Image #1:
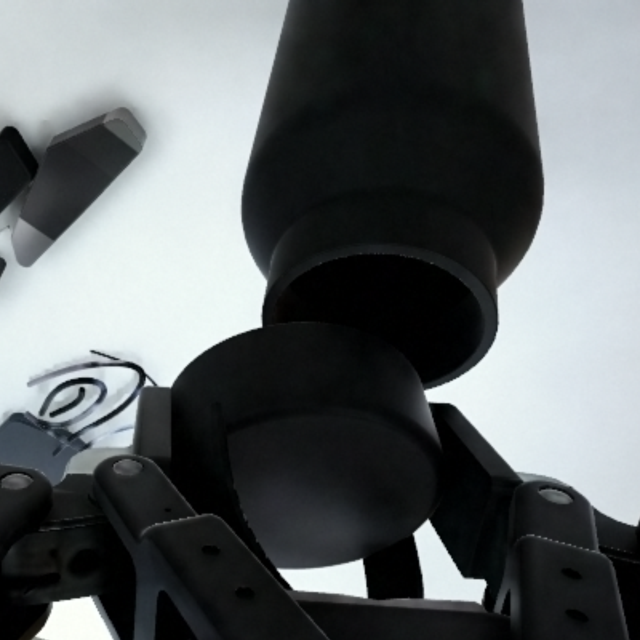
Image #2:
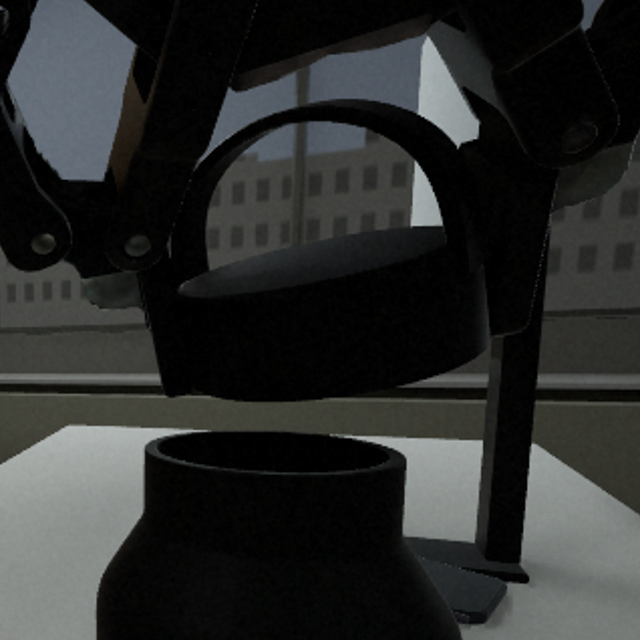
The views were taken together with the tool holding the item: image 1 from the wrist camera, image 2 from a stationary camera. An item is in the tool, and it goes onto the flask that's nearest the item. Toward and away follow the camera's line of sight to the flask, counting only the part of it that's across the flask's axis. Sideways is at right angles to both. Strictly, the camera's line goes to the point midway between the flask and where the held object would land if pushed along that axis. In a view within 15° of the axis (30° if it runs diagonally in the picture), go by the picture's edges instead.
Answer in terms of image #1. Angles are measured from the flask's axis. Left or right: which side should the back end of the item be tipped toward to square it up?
Left

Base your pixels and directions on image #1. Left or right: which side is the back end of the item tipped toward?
Right

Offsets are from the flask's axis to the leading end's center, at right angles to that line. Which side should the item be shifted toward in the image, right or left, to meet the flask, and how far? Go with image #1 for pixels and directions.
Right, 16 mm

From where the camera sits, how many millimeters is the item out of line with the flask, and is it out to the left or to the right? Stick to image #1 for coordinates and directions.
16 mm, to the left

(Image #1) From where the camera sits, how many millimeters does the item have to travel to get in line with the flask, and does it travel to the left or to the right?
16 mm, to the right

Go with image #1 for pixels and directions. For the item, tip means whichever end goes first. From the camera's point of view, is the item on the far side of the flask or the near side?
The far side

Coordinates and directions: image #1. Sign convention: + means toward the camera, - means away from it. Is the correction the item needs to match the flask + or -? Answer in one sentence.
The correction is +.

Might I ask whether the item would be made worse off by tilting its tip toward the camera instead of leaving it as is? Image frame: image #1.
No

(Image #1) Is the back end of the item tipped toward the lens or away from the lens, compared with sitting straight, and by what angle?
Toward the lens, 7°

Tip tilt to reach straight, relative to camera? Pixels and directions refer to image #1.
7° toward the camera.
